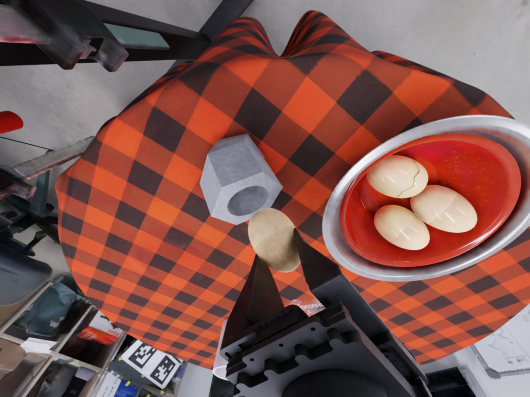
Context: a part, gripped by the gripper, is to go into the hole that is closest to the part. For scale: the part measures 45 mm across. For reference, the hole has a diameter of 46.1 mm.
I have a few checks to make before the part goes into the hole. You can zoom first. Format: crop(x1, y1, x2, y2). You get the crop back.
crop(200, 150, 330, 280)
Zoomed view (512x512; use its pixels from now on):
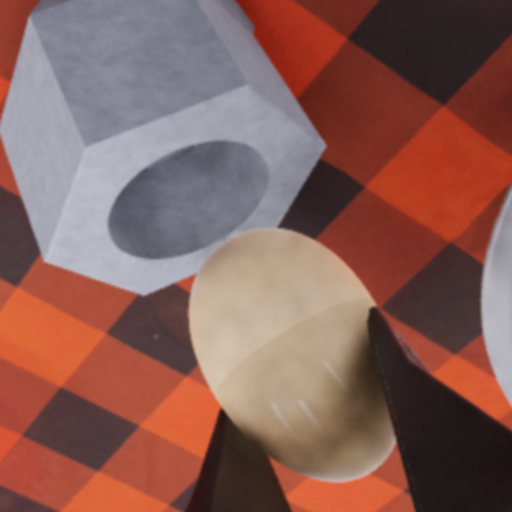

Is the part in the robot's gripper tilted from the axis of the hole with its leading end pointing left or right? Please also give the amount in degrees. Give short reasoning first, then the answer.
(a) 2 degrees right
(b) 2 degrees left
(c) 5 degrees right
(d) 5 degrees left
Leading end at (228,242)
50 mm back along its center line: (335,413)
If it were straight, that would be at (316,412)
The difference has a component of 17.2 px right
At about 4.35 px/mm, that's 17.2 / 4.35 = 4.0 mm
Its tail end leans asin(4.0 / 50) = 5° that way, so its leading end points left
Final answer: d

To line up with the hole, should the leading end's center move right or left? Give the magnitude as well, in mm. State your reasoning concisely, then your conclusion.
Leading end at (228,242), hole at (190,203)
Gap along the axis ≈ 16.2 mm
Pushed straight in, it lands at (205,196)
Its miss has a component of 15.6 px right
Scale that way ≈ 3.75 px/mm
Offset = 15.6 / 3.75 = 4.2 mm
Final answer: Left, 4.2 mm

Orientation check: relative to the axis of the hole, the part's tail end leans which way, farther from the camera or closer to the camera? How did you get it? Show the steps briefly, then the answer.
If it were straight, the part would be seen about 58° from end-on
It's seen about 72° from end-on
Its tail end leans 72 - 58 = 14° farther from the camera, so its leading end points closer to the camera
Final answer: Farther
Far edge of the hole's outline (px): (212,244)
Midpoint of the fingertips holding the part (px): (314,372)
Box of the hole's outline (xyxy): [107, 140, 268, 258]
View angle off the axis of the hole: 55 degrees
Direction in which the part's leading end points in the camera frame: [-0.51, -0.79, 0.34]
